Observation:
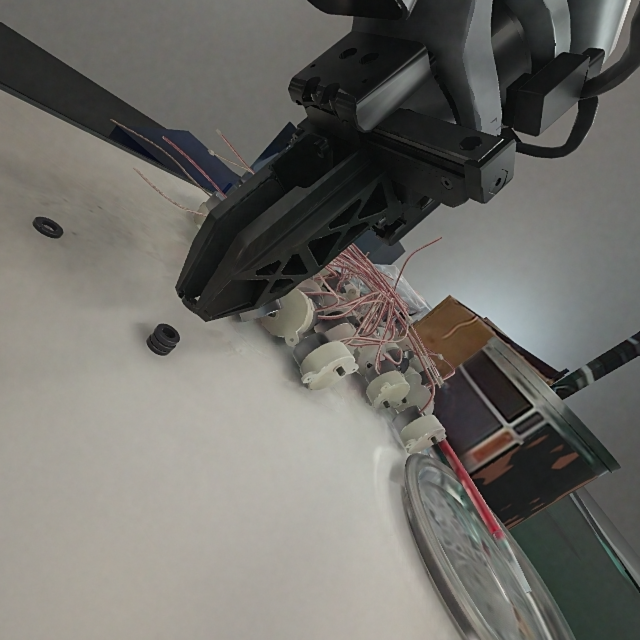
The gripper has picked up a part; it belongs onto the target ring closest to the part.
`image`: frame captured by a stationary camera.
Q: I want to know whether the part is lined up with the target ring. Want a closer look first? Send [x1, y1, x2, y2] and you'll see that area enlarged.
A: [130, 290, 230, 390]
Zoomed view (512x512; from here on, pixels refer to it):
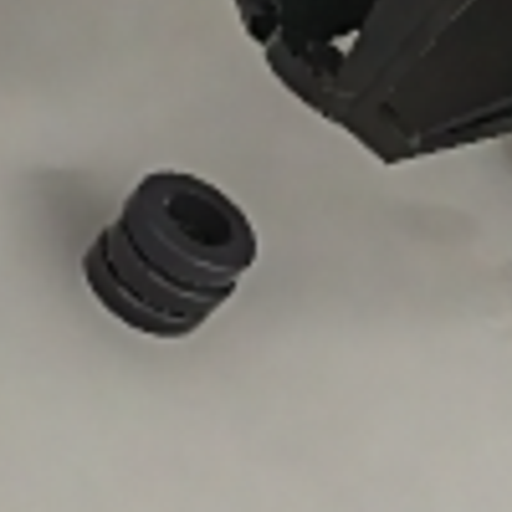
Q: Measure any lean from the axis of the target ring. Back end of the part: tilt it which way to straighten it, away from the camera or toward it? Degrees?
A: Toward the camera, 12°
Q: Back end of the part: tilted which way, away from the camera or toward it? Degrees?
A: Away from the camera, 12°
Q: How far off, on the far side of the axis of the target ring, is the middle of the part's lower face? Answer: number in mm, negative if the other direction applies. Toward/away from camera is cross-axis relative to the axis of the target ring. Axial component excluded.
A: -0.4
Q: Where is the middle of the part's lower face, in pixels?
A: (319, 91)
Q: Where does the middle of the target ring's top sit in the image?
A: (200, 218)
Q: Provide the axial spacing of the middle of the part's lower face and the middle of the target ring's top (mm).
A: 14.0
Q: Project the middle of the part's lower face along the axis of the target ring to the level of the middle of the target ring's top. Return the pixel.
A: (198, 220)
